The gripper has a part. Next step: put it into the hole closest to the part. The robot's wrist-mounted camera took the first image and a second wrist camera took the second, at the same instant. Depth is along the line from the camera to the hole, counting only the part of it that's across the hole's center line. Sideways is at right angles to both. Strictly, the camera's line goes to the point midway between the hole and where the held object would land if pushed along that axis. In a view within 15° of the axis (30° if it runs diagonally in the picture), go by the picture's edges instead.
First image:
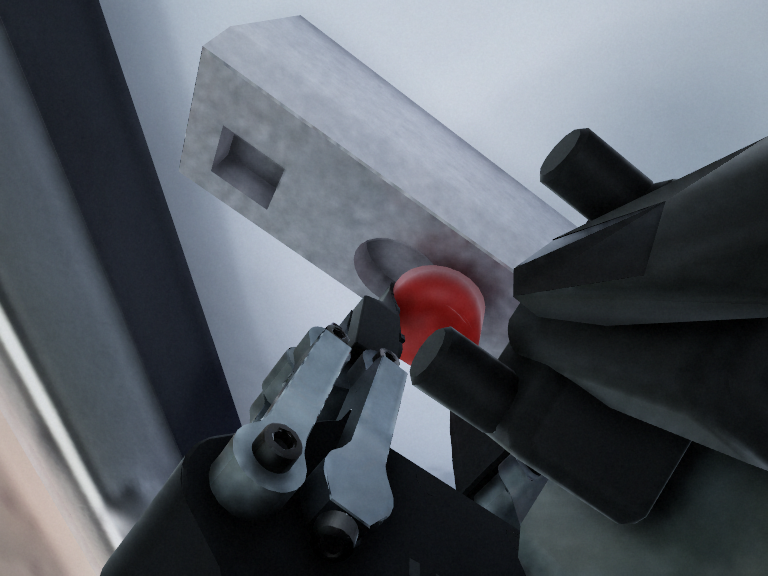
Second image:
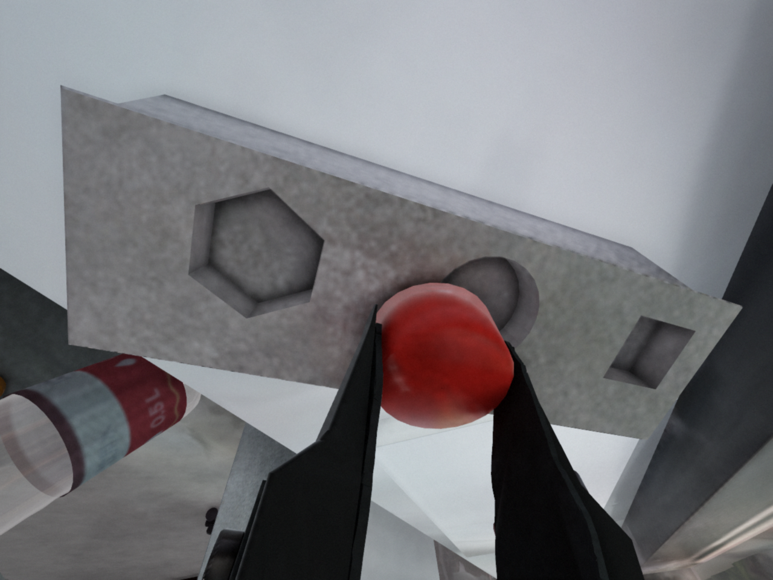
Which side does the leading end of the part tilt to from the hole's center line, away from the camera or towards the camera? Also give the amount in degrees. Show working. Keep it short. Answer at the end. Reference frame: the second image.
Leading end at [430, 334]
10 mm back along its center line: [436, 362]
If it were straight, that would be at [442, 355]
The difference has a component of 2.8 px away from the camera
At about 3.66 px/mm, that's 2.8 / 3.66 = 0.8 mm
Its tail end leans asin(0.8 / 10) = 5° that way, so its leading end points towards the camera
Final answer: 5 degrees towards

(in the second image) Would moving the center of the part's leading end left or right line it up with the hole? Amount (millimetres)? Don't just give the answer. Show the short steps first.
Leading end at [430, 334], hole at [484, 313]
Gap along the axis ≈ 5.8 mm
Pushed straight in, it lands at [425, 324]
Its miss has a component of 52.4 px left
Scale that way ≈ 3.58 px/mm
Offset = 52.4 / 3.58 = 14.6 mm
Final answer: 14.6 mm right
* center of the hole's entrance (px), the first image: [397, 275]
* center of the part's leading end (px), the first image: [437, 303]
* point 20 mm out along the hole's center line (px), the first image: [372, 317]
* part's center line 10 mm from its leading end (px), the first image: [432, 323]
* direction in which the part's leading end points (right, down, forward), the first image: [0.26, -0.60, 0.76]
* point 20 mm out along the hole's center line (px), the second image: [524, 351]
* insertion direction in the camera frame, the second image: [-0.13, -0.34, 0.93]
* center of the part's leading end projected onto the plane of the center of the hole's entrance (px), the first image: [443, 291]

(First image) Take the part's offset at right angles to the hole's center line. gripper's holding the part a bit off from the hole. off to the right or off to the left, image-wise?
to the right
